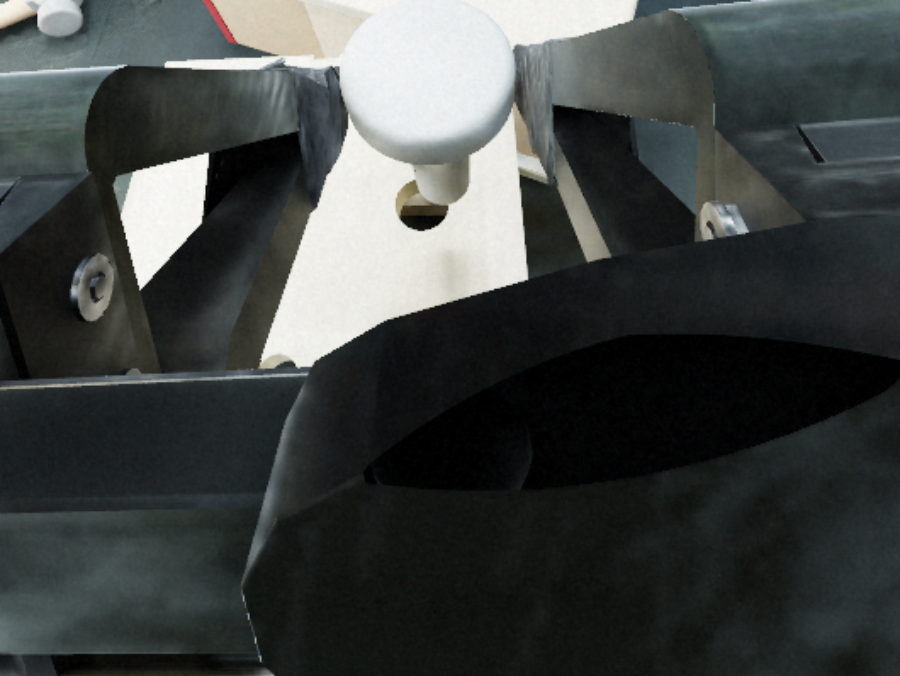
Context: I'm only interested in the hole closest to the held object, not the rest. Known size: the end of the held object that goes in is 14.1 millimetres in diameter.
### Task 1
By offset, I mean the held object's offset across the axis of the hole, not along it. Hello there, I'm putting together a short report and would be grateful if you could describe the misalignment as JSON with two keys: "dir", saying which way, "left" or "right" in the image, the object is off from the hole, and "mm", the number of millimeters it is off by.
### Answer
{"dir": "right", "mm": 7.2}

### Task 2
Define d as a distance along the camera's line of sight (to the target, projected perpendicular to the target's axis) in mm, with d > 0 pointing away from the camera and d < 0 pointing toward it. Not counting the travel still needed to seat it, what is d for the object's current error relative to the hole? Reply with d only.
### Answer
-5.6

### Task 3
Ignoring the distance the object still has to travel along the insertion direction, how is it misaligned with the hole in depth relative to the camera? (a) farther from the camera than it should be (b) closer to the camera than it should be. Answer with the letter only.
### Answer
b

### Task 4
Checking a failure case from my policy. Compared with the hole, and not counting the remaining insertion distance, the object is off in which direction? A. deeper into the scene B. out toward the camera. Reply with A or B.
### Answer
B
